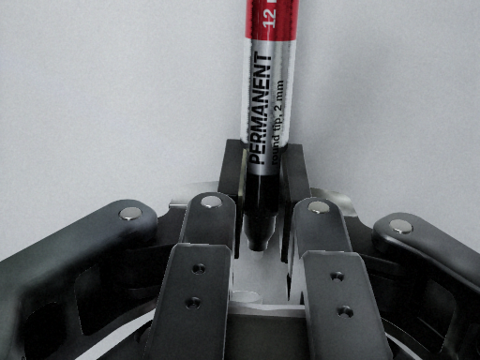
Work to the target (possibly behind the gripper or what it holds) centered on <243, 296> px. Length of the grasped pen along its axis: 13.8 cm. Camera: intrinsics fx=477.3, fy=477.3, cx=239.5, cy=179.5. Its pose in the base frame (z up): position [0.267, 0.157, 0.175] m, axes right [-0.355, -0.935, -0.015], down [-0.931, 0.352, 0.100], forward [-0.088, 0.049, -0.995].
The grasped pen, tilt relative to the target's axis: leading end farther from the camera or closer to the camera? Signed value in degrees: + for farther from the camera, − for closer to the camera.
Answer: 18
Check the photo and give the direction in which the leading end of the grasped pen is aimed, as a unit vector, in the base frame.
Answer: [-0.87, 0.38, -0.31]
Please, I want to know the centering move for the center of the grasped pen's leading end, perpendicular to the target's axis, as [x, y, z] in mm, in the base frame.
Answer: [1.6, 3.9, -0.1]
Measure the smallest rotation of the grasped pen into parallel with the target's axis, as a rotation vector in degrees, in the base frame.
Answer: [7, 17, 1]
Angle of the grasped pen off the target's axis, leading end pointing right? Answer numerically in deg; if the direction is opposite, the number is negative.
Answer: -1
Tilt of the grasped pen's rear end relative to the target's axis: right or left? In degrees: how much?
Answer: 1° right
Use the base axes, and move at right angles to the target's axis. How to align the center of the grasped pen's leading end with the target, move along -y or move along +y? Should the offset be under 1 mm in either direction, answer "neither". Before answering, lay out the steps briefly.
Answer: Move right ≈ -4.2 mm, along [-0.38, -0.92, 0.02]
Move farther from the camera ≈ 0.1 mm, along [-0.01, -0.01, -1.00]
y: -4.2 × -0.92 + 0.1 × -0.01 = 3.9 mm
=> +y
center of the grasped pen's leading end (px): [256, 261]
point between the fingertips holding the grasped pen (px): [261, 169]
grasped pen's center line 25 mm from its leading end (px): [260, 197]
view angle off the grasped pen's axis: 57°
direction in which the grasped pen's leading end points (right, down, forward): [-0.04, 0.92, 0.40]
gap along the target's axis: 13.2 mm
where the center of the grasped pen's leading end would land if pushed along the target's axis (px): [255, 297]
